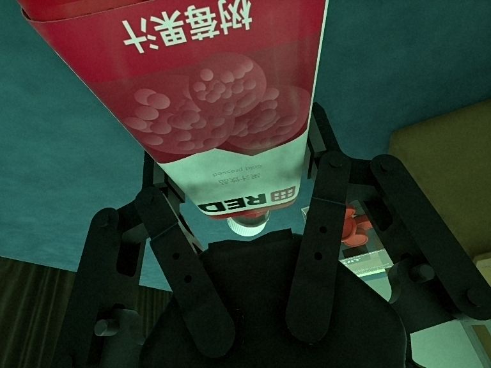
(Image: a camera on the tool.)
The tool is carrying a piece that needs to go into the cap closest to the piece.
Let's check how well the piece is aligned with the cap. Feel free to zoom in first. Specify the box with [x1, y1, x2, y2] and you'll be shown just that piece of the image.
[170, 30, 360, 220]
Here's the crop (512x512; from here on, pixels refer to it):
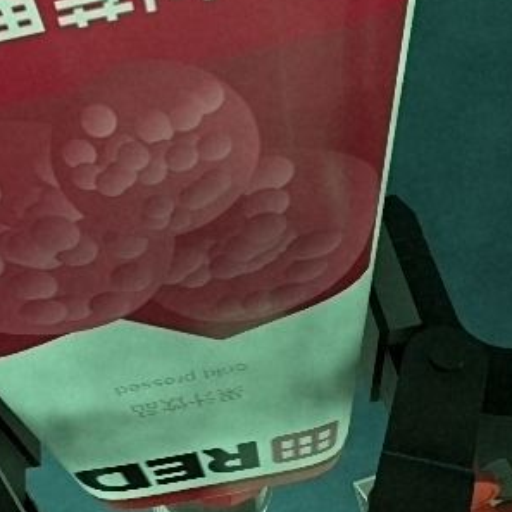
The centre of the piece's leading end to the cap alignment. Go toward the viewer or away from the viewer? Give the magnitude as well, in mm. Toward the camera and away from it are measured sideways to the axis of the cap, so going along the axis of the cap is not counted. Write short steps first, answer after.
Leading end at [222, 452], cap at [213, 476]
Gap along the axis ≈ 18.1 mm
Pushed straight in, it lands at [215, 481]
Its miss has a component of 3.9 px toward the viewer
Scale that way ≈ 2.75 px/mm
Offset = 3.9 / 2.75 = 1.4 mm
Final answer: 1.4 mm away
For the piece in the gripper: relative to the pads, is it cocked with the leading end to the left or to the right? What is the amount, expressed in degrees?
0°
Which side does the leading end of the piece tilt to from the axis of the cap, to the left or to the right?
right
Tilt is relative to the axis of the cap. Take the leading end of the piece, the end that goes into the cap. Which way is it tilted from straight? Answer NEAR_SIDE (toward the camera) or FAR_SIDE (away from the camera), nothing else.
FAR_SIDE
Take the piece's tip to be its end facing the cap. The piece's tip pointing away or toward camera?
away
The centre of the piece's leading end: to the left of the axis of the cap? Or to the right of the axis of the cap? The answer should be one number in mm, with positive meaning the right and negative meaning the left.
0.7
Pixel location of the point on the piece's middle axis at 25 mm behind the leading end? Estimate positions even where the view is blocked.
[213, 419]
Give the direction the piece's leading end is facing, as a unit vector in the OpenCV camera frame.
[0.13, 0.40, 0.91]
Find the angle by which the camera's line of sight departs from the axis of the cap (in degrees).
29
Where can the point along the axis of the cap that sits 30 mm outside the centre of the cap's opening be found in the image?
[227, 427]
